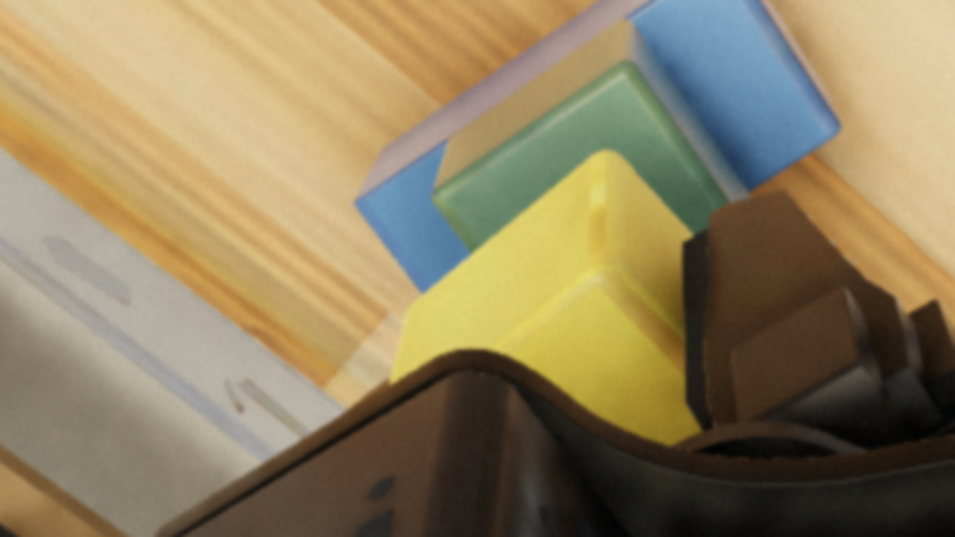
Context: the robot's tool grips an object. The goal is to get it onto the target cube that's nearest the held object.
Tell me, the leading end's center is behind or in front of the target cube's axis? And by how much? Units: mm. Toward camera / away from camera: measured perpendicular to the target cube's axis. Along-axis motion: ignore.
Behind, 2.3 mm
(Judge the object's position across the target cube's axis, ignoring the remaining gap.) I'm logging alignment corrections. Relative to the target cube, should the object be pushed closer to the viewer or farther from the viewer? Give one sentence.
It should be pushed closer to the viewer.
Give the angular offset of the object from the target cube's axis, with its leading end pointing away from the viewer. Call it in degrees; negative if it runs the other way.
-7.8
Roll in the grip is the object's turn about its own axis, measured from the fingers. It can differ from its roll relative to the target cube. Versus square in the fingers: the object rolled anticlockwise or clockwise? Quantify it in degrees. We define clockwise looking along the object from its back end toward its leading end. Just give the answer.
Anticlockwise, 7.4°
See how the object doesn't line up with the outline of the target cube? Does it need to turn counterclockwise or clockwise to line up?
clockwise
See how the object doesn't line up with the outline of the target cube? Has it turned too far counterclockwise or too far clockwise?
counterclockwise
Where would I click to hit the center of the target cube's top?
(600, 232)
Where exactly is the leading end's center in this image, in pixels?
(598, 326)
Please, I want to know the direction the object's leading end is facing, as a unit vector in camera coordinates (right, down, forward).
[-0.02, -0.50, 0.87]
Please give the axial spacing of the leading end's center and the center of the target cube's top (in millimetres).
27.3 mm
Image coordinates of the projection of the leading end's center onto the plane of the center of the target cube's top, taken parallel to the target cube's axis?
(599, 251)
